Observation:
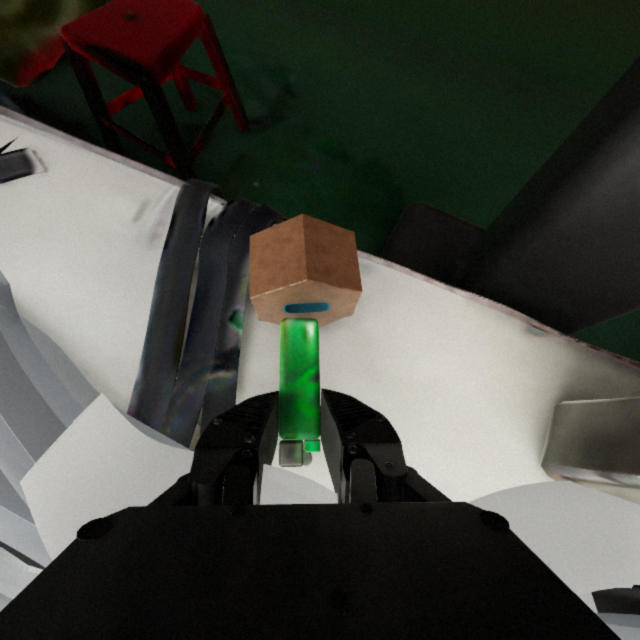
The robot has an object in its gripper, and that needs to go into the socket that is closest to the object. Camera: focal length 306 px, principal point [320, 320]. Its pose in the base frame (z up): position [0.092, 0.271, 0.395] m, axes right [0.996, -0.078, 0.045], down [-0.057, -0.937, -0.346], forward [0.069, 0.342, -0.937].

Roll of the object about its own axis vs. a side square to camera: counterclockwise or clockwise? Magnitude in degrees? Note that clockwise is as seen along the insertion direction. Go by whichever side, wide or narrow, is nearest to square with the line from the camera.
Clockwise, 1.3°
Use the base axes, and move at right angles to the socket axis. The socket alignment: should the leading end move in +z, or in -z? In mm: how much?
+z, 2.5 mm
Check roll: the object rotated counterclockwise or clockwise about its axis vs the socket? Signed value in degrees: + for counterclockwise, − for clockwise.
-2.3
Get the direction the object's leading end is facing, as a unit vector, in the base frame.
[0.07, 1.00, 0.07]
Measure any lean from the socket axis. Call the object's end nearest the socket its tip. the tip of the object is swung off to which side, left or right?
right
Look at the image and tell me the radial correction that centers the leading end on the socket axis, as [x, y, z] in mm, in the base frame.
[4.7, 0.0, 2.5]
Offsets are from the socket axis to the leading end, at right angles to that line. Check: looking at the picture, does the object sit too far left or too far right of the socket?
Too far left
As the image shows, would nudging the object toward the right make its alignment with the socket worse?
No
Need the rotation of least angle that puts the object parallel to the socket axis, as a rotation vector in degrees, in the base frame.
[-4, 0, 4]
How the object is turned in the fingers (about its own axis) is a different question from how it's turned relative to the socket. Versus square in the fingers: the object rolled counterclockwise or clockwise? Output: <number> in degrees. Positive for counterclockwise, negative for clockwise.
-1.6
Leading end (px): [299, 319]
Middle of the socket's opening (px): [306, 308]
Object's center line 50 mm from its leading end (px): [298, 404]
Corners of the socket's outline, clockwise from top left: [284, 304], [328, 302], [327, 311], [285, 313]
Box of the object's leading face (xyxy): [282, 316, 317, 321]
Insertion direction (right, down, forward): [-0.08, -0.94, 0.34]
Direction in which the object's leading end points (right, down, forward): [0.00, -0.96, 0.28]
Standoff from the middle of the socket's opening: 6.0 mm
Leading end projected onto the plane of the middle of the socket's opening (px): [299, 310]
